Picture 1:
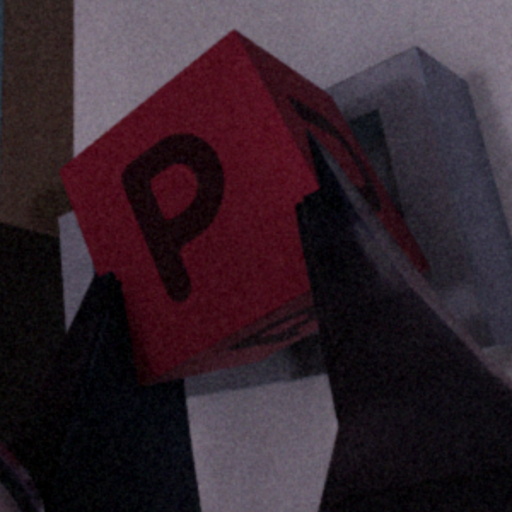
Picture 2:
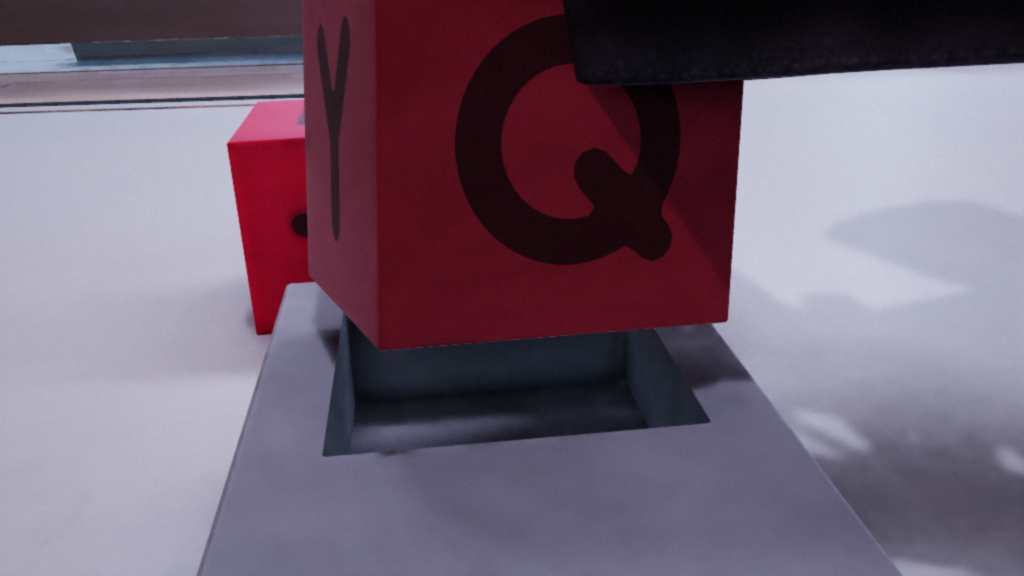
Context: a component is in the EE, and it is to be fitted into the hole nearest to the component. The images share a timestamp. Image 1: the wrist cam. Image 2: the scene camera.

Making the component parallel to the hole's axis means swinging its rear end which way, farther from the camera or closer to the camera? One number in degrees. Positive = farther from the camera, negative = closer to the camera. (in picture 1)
10.6
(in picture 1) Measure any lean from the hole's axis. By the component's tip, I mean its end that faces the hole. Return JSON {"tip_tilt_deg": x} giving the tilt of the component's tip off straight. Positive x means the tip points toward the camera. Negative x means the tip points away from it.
{"tip_tilt_deg": -10.6}
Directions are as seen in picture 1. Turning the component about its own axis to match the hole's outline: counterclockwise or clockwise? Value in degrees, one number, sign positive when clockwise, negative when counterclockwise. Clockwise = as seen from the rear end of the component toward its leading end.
15.4
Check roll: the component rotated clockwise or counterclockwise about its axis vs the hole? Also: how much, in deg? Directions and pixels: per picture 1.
counterclockwise, 15.4°
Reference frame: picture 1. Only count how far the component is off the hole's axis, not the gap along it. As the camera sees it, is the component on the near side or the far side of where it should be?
the near side
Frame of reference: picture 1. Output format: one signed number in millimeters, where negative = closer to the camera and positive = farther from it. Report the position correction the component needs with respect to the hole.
0.7
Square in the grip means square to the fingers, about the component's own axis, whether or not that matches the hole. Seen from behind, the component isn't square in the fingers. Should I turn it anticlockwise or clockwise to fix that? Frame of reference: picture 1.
clockwise
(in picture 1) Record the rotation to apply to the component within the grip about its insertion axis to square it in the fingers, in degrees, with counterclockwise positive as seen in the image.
-8.5°
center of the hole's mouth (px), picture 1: (313, 232)
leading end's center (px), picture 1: (295, 228)
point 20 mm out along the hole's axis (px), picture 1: (267, 224)
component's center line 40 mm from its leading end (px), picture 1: (211, 213)
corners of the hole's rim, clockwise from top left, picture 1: (226, 173), (378, 108), (426, 310), (253, 347)
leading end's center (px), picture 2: (498, 297)
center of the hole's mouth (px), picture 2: (501, 354)
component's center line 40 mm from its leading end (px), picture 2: (503, 25)
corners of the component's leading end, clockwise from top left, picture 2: (308, 276), (575, 262), (729, 323), (378, 352)
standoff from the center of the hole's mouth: 9.3 mm
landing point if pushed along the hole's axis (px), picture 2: (501, 352)
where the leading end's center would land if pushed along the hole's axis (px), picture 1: (315, 232)
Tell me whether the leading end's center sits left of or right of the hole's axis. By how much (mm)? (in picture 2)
0.0 mm
